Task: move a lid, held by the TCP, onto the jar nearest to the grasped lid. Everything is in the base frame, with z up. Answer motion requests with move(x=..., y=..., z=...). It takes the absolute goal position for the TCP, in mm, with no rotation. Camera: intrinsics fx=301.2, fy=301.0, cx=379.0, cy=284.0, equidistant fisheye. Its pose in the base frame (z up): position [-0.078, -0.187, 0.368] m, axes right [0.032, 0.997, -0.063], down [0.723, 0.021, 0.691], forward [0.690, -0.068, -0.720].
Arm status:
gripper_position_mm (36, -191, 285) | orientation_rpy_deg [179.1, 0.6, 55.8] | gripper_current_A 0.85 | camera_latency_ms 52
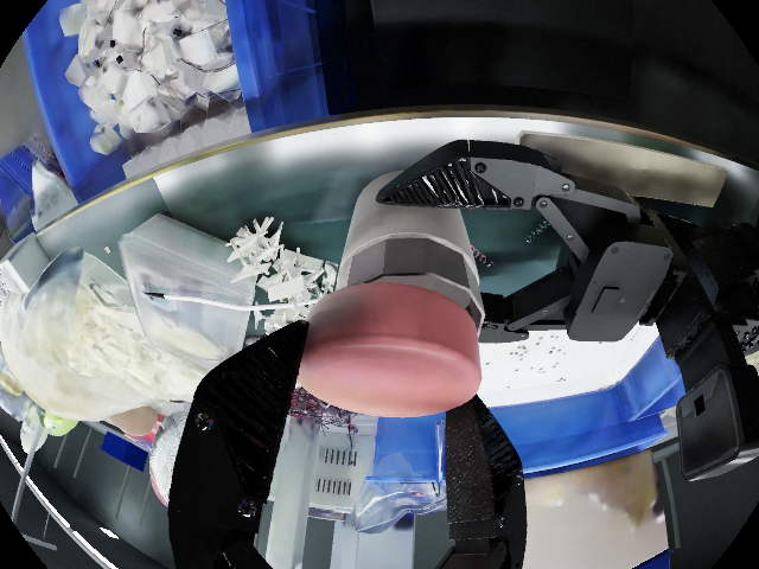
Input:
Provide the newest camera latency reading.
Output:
52 ms
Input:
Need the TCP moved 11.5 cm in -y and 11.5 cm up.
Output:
move(x=36, y=-306, z=400)
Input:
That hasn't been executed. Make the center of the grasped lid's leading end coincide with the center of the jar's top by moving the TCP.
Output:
move(x=35, y=-183, z=280)
